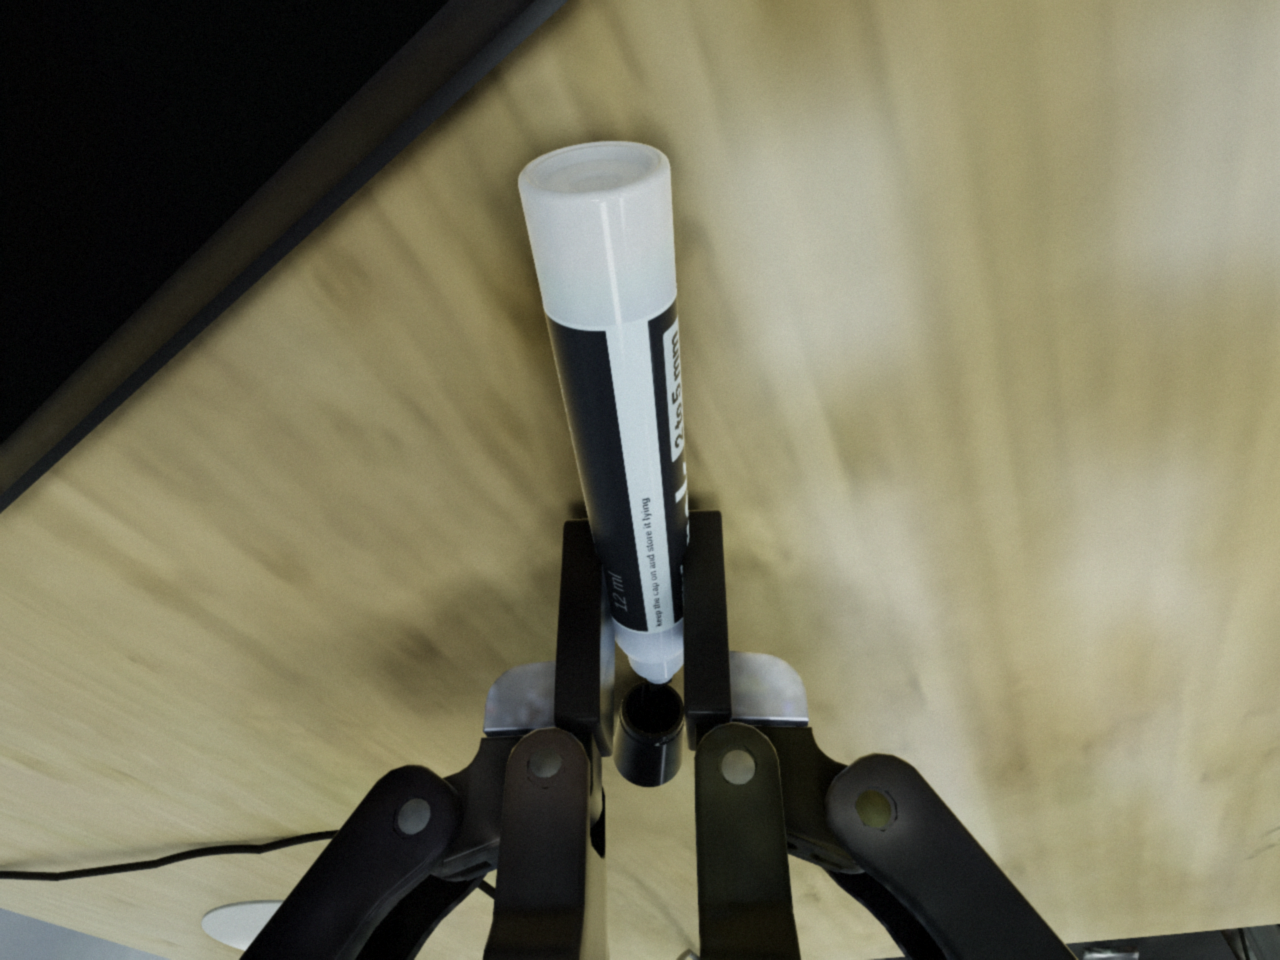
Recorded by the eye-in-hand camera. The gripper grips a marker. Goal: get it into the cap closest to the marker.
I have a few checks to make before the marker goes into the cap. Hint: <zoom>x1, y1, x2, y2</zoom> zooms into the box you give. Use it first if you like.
<zoom>590, 570, 820, 800</zoom>
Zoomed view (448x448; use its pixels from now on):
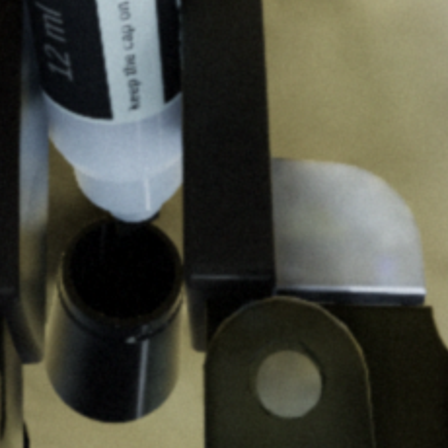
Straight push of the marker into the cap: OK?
No. Tilt the marker's back end 8° right, pivoting on its leading end. Move the marker 3.1 mm to the far side. Then guide it straight in.
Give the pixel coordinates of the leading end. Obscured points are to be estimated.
[130, 229]
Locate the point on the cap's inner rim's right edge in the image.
[175, 275]
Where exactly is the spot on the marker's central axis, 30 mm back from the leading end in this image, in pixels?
[108, 69]
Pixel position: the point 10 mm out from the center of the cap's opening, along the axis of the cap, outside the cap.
[127, 225]
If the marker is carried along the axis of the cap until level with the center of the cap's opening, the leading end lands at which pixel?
[123, 292]
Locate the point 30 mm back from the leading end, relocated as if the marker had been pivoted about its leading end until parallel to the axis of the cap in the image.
[149, 71]
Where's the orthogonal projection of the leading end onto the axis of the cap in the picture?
[129, 205]
